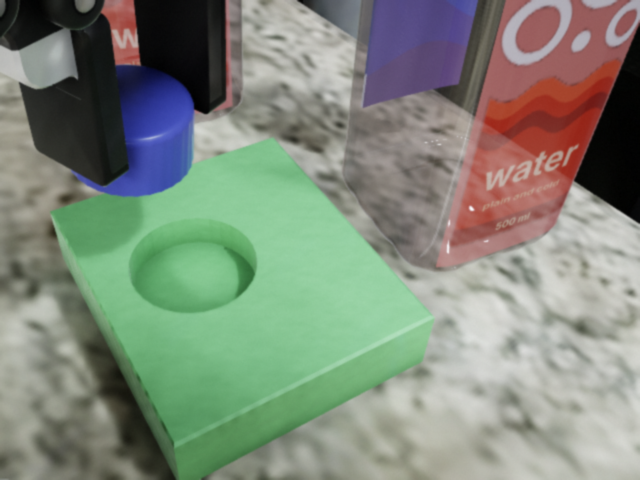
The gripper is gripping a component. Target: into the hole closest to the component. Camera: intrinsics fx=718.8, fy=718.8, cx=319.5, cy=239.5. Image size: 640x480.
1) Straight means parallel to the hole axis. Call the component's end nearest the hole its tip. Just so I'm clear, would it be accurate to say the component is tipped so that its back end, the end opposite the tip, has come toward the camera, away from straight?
Yes

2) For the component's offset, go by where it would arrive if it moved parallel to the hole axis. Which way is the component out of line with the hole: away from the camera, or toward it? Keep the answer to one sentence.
It is out of line away from the camera.

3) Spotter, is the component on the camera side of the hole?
No

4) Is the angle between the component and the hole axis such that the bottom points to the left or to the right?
Left

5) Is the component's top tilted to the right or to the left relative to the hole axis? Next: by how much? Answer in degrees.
Right, 6°

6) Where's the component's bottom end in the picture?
(130, 153)

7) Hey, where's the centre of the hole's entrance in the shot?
(193, 262)

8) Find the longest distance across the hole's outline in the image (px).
129 px

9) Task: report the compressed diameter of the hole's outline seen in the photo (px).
94 px

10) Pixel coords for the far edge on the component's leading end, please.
(127, 113)

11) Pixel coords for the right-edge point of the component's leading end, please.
(193, 151)

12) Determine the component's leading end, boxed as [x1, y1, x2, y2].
[66, 114, 193, 196]

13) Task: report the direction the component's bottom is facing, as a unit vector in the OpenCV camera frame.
[-0.17, 0.66, 0.73]

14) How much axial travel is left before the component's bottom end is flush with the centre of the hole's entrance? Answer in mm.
30.5 mm

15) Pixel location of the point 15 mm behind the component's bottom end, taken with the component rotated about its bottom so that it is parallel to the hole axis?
(122, 103)

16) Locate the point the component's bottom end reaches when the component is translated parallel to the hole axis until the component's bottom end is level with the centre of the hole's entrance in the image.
(144, 237)

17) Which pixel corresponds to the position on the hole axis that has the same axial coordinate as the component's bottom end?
(185, 178)
